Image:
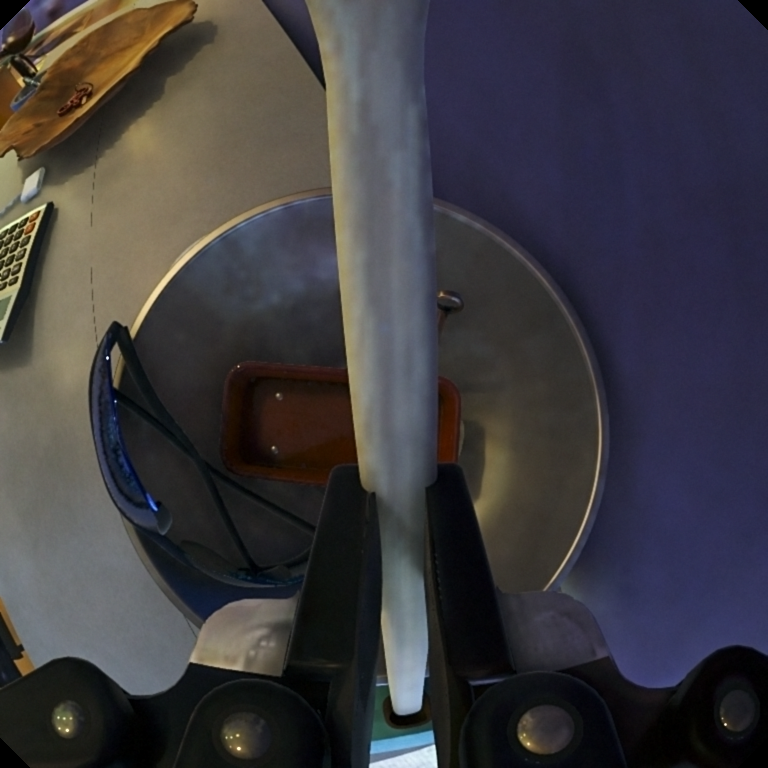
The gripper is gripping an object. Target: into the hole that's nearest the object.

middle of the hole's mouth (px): (408, 709)
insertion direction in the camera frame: [0.05, 0.92, 0.38]
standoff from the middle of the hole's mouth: 0.9 mm
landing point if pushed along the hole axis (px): (406, 706)
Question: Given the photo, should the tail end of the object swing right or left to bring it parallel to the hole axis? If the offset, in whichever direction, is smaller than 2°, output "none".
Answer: none
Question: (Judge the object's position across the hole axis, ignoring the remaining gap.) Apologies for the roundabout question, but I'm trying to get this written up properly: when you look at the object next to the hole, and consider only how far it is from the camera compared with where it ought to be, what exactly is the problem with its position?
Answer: It's too far from the camera
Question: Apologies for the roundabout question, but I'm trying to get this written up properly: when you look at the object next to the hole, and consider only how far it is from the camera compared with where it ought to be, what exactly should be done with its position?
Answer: Move it closer to the camera
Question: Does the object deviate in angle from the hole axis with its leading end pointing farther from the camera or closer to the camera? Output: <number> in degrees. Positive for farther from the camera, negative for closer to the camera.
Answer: -1
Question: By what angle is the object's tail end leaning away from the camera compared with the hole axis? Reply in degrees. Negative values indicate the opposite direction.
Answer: 1
